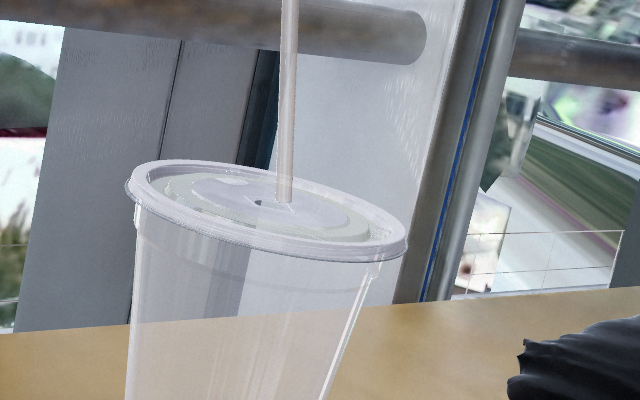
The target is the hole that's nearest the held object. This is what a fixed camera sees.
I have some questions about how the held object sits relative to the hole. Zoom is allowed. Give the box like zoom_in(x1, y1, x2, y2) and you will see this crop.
zoom_in(200, 100, 350, 250)
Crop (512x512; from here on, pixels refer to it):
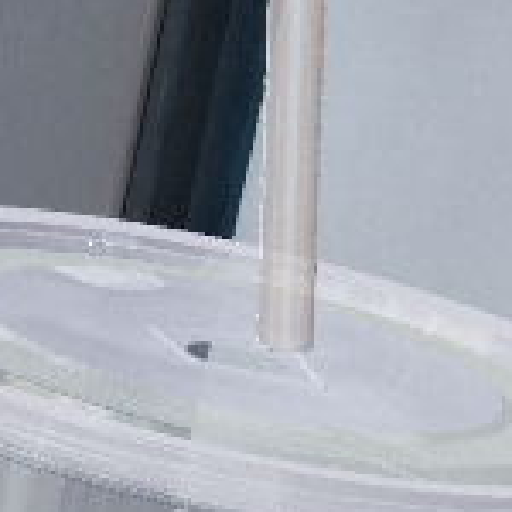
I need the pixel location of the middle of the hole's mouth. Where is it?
[252, 354]
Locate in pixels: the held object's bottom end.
[284, 347]
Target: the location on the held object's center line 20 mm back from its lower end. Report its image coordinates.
[291, 152]
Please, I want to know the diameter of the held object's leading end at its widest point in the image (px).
59
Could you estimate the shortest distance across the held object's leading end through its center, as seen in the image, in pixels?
6
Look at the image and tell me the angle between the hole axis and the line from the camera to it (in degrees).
77
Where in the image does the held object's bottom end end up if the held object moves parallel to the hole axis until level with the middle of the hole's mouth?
[279, 373]
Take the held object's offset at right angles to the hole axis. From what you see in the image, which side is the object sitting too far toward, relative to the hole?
The right
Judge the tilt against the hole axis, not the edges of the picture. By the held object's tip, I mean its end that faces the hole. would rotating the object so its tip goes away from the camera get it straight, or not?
yes
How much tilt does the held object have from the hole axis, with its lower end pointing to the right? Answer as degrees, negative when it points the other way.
10
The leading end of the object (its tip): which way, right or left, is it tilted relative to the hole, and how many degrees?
Right, 10°
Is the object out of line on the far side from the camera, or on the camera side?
On the camera side, 5.8 mm.
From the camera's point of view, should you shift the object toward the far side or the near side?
The far side
